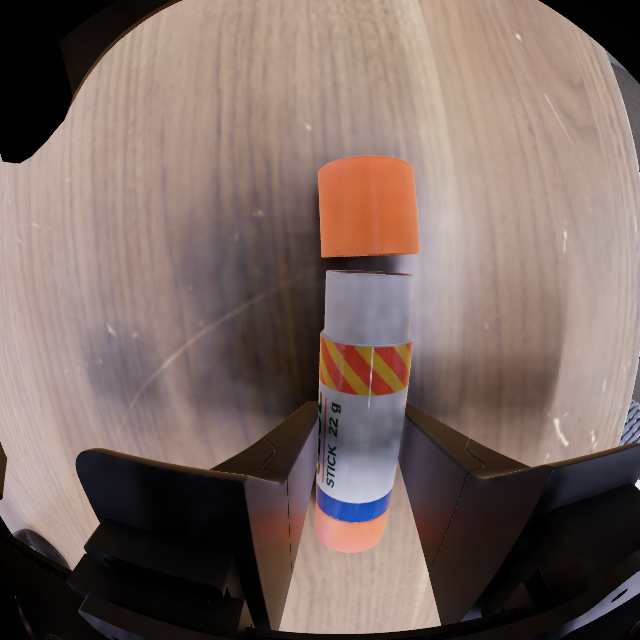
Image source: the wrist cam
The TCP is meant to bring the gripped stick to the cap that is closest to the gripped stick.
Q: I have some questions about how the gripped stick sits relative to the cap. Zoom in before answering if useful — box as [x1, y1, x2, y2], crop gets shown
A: [210, 200, 570, 560]
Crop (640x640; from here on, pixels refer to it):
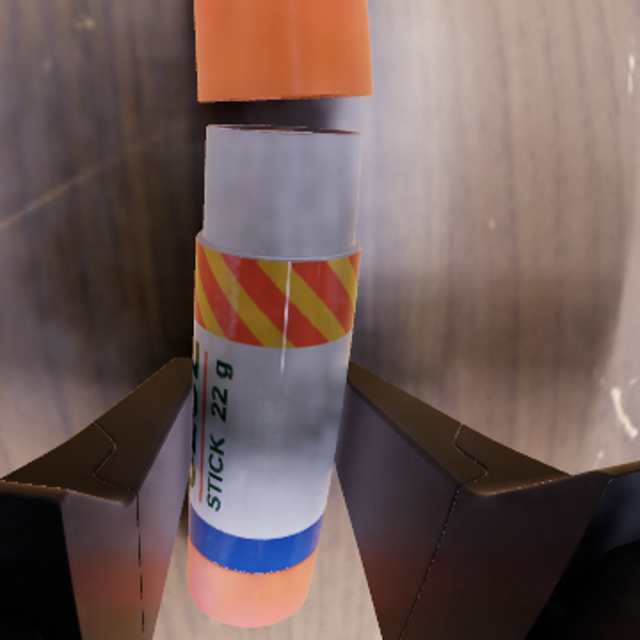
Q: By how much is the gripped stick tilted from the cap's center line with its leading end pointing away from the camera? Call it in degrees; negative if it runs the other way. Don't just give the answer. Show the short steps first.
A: If it were straight, the gripped stick would be seen about 92° from end-on
It's seen about 92° from end-on
Its back end leans 92 - 92 = 0°
Answer: 0
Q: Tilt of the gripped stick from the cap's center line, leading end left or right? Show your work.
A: Leading end at (284, 128)
50 mm back along its center line: (266, 412)
If it were straight, that would be at (288, 413)
The difference has a component of 22.1 px left
At about 5.55 px/mm, that's 22.1 / 5.55 = 4.0 mm
Its back end leans asin(4.0 / 50) = 5° that way, so its leading end points right
Answer: right
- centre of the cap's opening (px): (285, 98)
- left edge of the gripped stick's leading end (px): (207, 125)
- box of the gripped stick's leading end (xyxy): [206, 124, 362, 134]
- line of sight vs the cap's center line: 89 deg
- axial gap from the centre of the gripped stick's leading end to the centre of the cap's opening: 4.8 mm
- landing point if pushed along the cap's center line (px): (283, 98)
